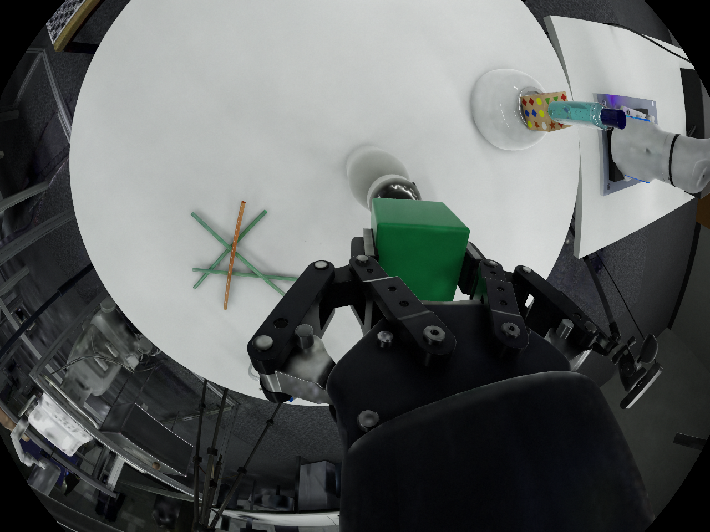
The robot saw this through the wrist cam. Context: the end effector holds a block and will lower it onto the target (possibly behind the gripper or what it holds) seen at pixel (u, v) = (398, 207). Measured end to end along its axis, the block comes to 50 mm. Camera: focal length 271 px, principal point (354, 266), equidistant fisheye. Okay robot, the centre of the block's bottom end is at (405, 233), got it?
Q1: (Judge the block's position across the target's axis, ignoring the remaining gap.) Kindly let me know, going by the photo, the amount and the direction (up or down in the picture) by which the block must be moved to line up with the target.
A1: Up, 11.5 mm
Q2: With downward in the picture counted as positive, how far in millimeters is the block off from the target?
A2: +11.5 mm
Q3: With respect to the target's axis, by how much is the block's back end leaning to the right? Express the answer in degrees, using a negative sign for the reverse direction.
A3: -3
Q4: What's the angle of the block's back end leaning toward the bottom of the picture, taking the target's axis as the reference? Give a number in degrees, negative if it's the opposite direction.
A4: 2
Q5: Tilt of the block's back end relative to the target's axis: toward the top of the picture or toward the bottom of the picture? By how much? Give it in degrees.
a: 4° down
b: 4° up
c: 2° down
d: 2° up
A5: c
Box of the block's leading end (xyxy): [368, 197, 443, 265]
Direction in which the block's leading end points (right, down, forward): [0.01, -0.50, 0.87]
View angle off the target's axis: 20°
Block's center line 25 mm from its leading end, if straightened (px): (414, 248)
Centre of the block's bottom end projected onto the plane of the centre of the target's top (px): (397, 221)
